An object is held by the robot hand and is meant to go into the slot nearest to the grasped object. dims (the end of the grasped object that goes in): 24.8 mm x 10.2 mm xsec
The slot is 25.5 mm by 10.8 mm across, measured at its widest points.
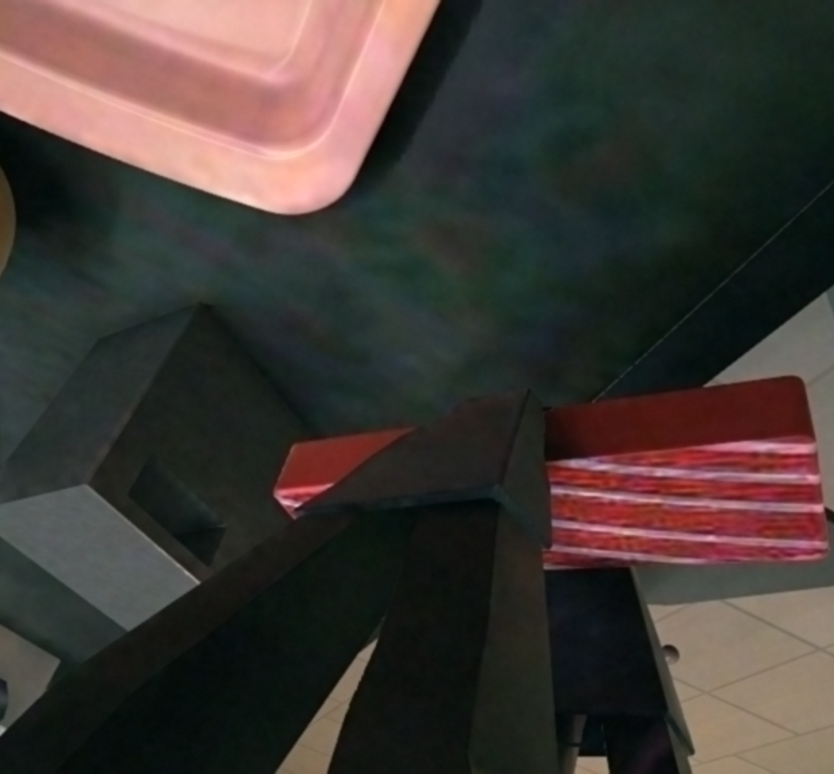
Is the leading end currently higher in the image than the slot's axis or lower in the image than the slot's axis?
lower
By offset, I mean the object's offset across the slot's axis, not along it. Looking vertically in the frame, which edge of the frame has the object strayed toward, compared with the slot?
The bottom edge
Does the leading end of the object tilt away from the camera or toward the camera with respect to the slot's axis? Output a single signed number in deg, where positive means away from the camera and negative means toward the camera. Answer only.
-1.4
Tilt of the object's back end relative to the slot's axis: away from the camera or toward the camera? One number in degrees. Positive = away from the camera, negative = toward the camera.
1.4
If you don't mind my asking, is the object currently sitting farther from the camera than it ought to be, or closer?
closer
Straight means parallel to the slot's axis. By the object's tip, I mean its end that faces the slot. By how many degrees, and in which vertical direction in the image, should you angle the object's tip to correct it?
4.2° down
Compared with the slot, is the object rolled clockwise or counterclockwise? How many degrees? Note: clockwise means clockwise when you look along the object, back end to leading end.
0.9° counterclockwise
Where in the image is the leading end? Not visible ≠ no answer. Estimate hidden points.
(317, 512)
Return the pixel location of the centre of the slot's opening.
(180, 511)
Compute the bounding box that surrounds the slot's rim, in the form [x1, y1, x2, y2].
[126, 452, 227, 568]
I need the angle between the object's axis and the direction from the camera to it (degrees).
55.6
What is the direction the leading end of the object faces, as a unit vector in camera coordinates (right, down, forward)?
[-0.89, 0.14, 0.44]
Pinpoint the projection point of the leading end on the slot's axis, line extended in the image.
(347, 479)
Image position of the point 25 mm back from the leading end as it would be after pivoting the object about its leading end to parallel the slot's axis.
(450, 489)
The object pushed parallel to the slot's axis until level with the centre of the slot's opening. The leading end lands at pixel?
(143, 542)
